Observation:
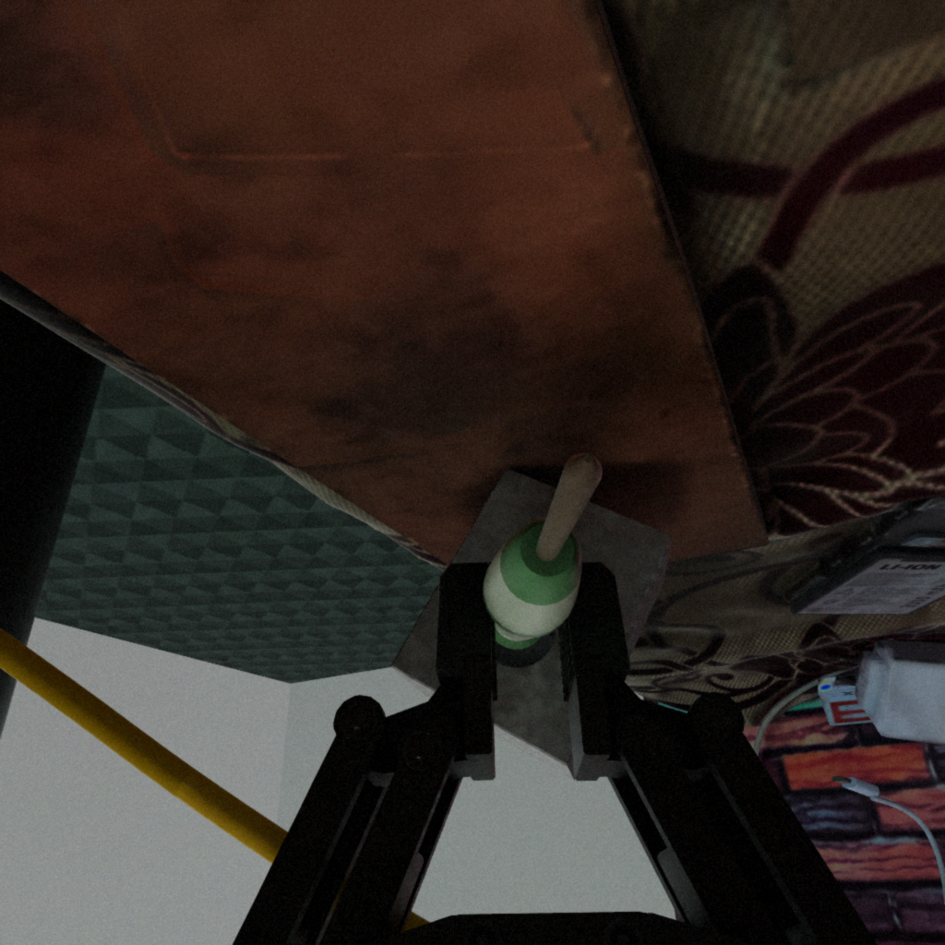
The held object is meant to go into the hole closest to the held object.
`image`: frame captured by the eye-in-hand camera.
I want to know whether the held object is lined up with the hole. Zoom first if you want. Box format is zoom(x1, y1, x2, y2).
zoom(390, 460, 590, 660)
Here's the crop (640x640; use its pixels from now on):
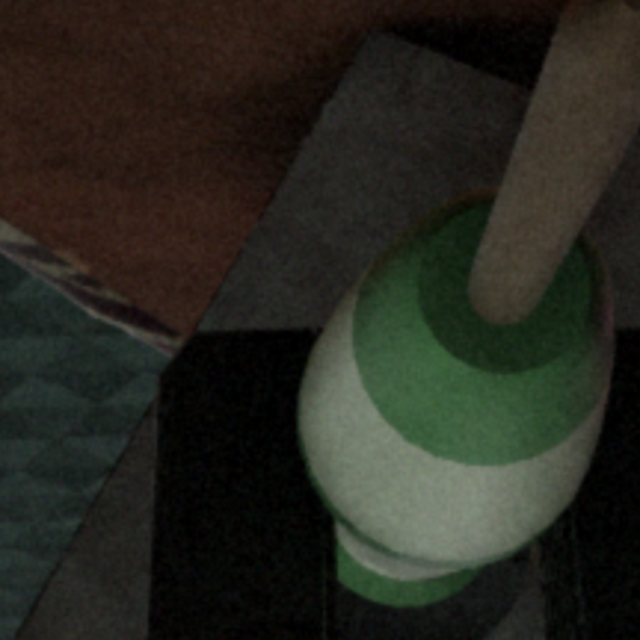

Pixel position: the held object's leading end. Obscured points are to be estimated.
(403,507)

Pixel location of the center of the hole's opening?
(408,542)

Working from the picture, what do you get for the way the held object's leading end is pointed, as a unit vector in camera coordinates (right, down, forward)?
[0.03, 0.27, 0.96]

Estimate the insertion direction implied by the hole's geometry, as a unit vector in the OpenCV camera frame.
[0.17, 0.47, 0.87]

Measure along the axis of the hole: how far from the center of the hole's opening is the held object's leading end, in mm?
4.3 mm

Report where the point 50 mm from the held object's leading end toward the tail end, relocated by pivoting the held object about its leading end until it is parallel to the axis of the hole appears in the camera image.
(303,256)

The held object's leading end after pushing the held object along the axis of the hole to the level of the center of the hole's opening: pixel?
(409,523)

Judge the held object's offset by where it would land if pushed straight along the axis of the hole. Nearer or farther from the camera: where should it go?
nearer

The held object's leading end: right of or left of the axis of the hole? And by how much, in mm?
right, 0.7 mm

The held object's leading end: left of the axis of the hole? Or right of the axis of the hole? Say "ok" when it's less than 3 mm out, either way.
ok

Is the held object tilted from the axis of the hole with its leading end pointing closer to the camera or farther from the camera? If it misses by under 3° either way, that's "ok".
farther

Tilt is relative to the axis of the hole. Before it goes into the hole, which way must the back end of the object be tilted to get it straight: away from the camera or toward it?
The back end must be tilted 15° away from the camera.

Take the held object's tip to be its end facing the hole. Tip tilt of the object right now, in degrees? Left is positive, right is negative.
+3°

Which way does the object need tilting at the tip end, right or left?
Right
